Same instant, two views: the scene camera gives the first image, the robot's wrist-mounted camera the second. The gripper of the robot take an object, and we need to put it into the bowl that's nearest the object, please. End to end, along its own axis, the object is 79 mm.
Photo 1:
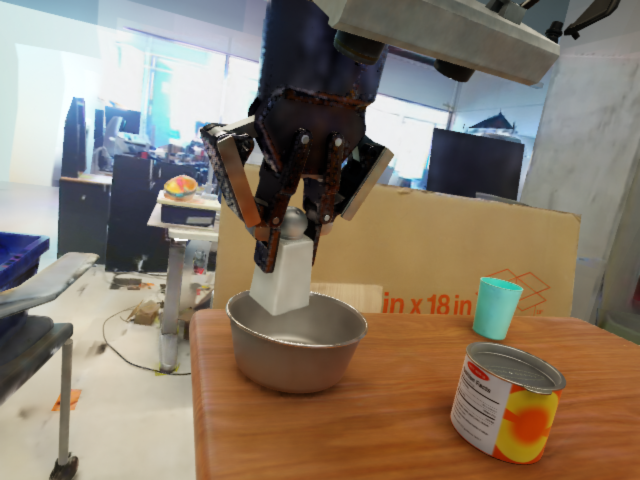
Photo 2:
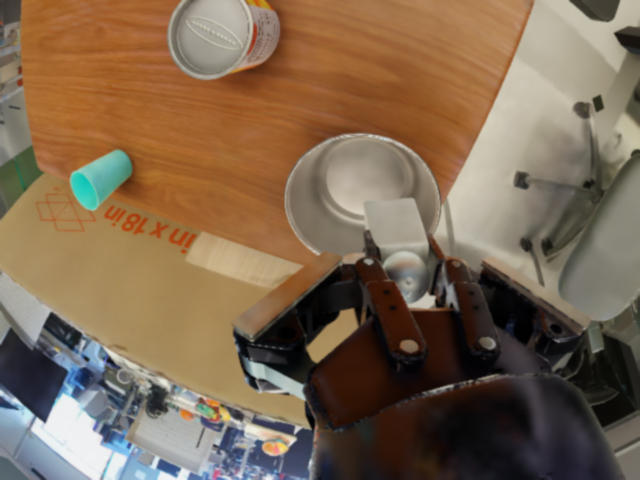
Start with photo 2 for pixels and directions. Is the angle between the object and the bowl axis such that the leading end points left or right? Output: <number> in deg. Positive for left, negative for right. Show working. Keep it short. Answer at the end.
Leading end at (389, 222)
50 mm back along its center line: (400, 261)
If it were straight, that would be at (389, 271)
The difference has a component of 9.3 px right
At about 1.75 px/mm, that's 9.3 / 1.75 = 5.3 mm
Its rear end leans asin(5.3 / 50) = 6° that way, so its leading end points left
=> 6

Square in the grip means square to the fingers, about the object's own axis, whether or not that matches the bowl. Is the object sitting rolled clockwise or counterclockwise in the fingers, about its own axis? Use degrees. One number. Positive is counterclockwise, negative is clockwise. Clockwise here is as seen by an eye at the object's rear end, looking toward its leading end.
8

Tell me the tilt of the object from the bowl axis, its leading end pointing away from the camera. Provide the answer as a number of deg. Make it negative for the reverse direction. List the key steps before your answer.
Leading end at (389, 222)
50 mm back along its center line: (400, 261)
If it were straight, that would be at (389, 271)
The difference has a component of 9.7 px toward the camera
At about 1.31 px/mm, that's 9.7 / 1.31 = 7.4 mm
Its rear end leans asin(7.4 / 50) = 9° that way, so its leading end points away from the camera
=> 9
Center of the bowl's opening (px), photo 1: (298, 311)
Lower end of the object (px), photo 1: (278, 300)
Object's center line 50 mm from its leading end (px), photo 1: (287, 243)
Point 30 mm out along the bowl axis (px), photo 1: (303, 277)
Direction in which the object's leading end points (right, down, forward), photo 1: [-0.16, 0.92, 0.36]
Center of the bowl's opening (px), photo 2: (361, 211)
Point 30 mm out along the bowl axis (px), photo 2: (358, 235)
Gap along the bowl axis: 11.5 mm
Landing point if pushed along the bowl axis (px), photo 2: (389, 213)
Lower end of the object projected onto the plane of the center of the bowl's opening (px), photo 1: (276, 313)

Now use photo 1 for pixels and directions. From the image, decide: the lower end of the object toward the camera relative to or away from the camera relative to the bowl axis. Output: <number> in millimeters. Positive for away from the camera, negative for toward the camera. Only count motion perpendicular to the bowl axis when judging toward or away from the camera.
-12.0

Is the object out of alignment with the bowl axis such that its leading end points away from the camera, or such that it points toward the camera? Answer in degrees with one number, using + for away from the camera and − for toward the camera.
10
